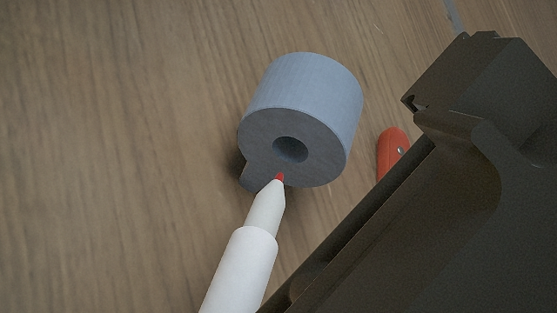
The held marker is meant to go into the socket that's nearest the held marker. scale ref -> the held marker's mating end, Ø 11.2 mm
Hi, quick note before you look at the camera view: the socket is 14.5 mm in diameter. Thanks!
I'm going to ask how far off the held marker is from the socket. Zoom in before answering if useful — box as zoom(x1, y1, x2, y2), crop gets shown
zoom(180, 130, 350, 300)
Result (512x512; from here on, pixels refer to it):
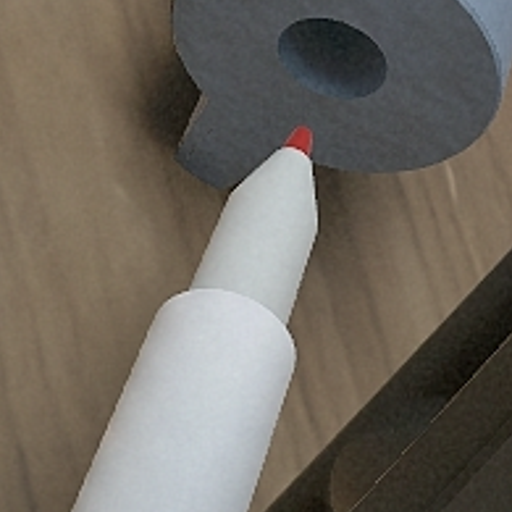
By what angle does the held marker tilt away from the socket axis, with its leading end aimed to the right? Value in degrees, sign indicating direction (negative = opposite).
0
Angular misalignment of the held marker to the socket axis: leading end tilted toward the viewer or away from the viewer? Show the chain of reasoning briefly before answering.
If it were straight, the held marker would be seen about 51° from end-on
It's seen about 39° from end-on
Its tail end leans 51 - 39 = 12° toward the viewer, so its leading end points away from the viewer
Answer: Away
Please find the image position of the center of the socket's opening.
(332,59)
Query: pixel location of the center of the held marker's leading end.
(304,129)
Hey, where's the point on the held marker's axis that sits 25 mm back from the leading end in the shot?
(254,261)
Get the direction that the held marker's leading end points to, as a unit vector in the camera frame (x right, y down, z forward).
[0.23, -0.57, 0.79]
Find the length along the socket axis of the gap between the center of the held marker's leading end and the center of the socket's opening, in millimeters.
12.2
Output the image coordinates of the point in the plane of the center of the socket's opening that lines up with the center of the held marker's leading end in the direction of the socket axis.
(331,60)
